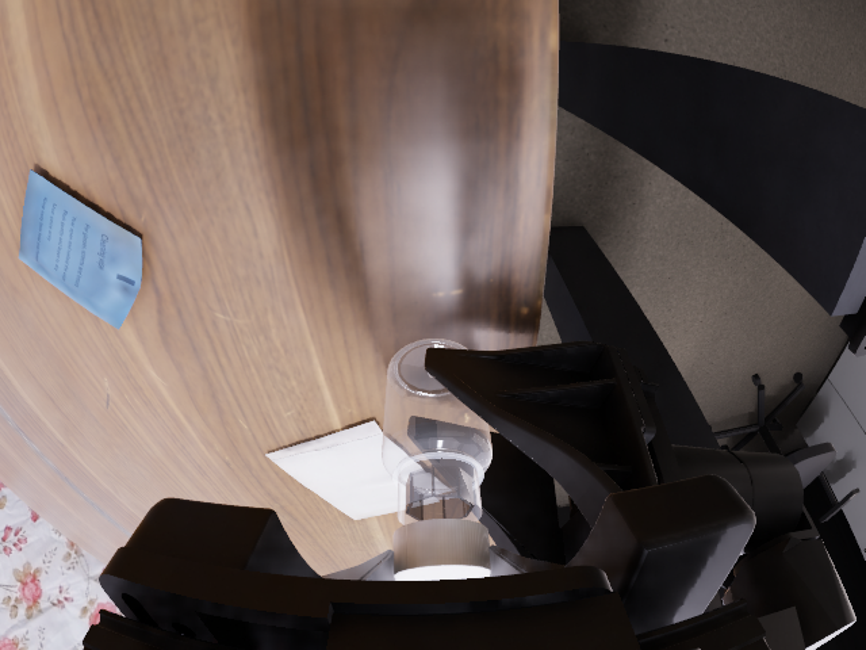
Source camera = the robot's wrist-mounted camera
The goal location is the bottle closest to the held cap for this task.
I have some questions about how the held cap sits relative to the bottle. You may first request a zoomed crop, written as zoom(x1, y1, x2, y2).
zoom(350, 450, 510, 610)
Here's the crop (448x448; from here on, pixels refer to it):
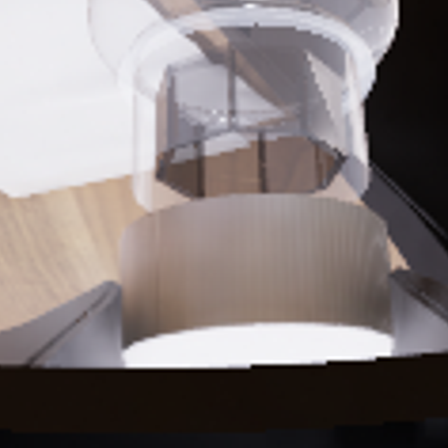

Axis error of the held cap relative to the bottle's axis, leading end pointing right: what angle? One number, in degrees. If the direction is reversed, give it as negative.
0

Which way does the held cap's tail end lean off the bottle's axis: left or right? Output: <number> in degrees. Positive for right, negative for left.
0

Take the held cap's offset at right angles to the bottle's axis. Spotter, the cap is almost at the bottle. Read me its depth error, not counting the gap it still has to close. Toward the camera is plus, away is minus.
-10.1 mm

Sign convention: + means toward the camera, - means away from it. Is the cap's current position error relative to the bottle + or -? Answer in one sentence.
The error is -.

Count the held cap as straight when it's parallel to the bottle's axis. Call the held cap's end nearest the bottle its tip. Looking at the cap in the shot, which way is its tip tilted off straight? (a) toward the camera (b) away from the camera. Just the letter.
a

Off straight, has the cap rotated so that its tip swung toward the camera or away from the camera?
Toward the camera
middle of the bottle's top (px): (249, 170)
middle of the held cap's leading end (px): (253, 240)
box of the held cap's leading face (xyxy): [119, 192, 386, 279]
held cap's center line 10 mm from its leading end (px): (256, 307)
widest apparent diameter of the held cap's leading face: 267 px
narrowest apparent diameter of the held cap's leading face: 86 px
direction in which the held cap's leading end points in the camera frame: [-0.03, -0.66, 0.75]
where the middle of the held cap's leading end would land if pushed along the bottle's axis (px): (252, 200)
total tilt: 3°
